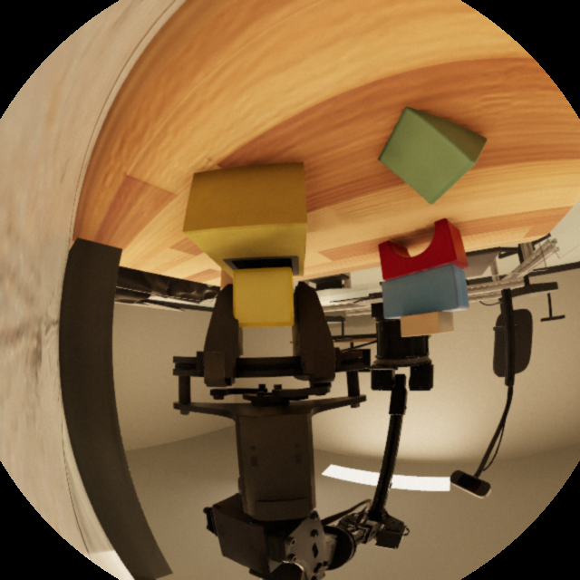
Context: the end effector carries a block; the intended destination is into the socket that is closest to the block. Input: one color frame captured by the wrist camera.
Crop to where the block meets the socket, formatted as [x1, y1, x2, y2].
[210, 240, 310, 340]
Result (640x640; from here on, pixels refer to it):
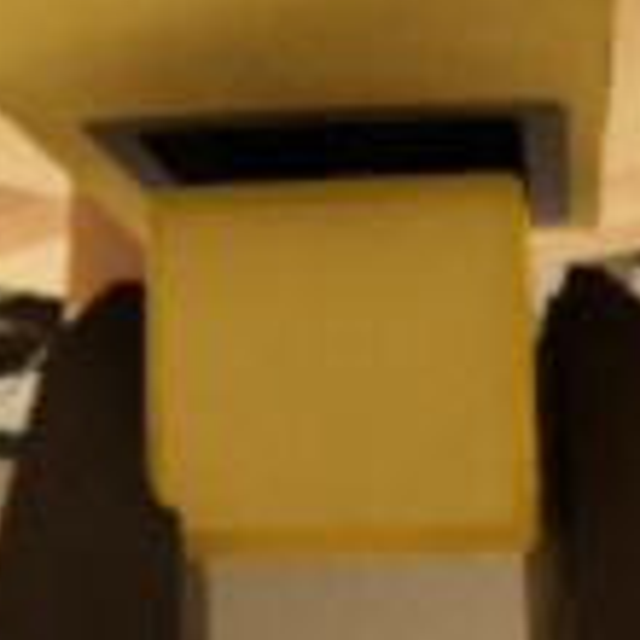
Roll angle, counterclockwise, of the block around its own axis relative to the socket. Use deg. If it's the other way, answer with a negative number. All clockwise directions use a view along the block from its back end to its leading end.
0
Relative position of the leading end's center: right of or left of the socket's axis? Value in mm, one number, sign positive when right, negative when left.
1
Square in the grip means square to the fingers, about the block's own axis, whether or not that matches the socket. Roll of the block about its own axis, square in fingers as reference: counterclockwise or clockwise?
counterclockwise
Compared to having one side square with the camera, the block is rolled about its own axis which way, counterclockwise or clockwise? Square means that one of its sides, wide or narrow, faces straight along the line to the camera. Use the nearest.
counterclockwise
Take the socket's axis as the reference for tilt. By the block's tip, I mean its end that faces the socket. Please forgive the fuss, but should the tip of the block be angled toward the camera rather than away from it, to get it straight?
No
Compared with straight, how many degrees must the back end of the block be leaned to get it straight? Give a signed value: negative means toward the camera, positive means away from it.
-3°
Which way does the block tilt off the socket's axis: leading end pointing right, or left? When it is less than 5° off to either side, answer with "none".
none
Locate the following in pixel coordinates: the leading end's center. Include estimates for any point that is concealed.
(355, 211)
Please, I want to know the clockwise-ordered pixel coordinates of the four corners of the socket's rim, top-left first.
(131, 132), (521, 115), (531, 216), (216, 226)
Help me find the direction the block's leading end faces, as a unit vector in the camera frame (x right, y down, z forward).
[-0.03, -0.99, 0.13]
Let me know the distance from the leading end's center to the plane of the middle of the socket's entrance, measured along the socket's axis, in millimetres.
3
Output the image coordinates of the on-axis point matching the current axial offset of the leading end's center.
(349, 212)
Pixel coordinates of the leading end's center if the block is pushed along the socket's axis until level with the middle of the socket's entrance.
(355, 176)
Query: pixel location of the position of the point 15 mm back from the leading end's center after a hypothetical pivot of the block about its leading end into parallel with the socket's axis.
(355, 382)
